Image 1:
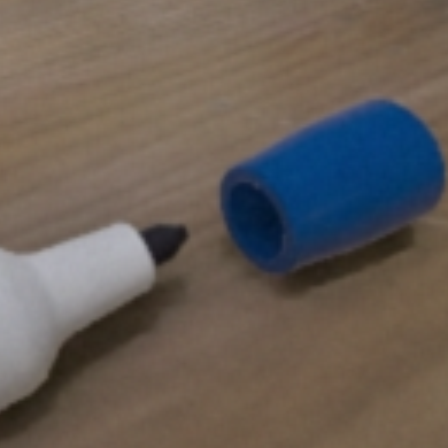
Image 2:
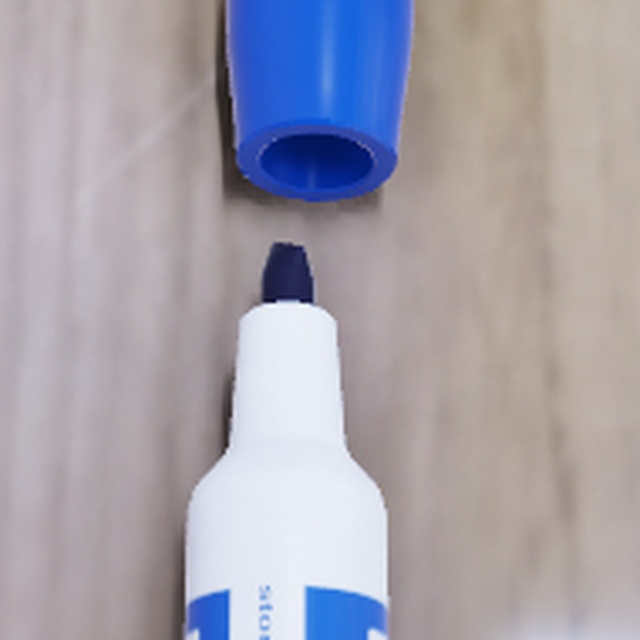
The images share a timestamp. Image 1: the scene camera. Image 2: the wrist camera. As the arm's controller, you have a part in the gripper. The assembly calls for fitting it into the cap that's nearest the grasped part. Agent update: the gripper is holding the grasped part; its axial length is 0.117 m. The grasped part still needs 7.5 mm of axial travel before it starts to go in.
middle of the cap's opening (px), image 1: (254, 221)
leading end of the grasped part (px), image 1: (192, 229)
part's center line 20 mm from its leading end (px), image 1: (54, 294)
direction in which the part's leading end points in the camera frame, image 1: [0.87, -0.37, 0.32]
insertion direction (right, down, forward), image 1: [0.88, -0.35, 0.31]
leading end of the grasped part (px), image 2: (282, 236)
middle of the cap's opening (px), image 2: (316, 164)
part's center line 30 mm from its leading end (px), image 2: (280, 545)
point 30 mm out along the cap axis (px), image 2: (309, 466)
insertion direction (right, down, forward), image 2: [0.02, -0.98, 0.19]
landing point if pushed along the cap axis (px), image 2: (284, 162)
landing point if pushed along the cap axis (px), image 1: (239, 209)
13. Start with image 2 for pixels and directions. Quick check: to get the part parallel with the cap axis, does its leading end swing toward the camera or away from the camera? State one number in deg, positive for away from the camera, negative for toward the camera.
1
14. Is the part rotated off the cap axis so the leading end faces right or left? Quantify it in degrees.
left, 1°
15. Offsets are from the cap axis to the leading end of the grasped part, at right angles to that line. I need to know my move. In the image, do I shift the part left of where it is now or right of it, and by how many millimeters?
Right of it, 3.0 mm
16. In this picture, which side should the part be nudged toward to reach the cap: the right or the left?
It should be nudged toward the right.
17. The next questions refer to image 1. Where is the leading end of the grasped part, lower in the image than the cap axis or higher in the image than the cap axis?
higher
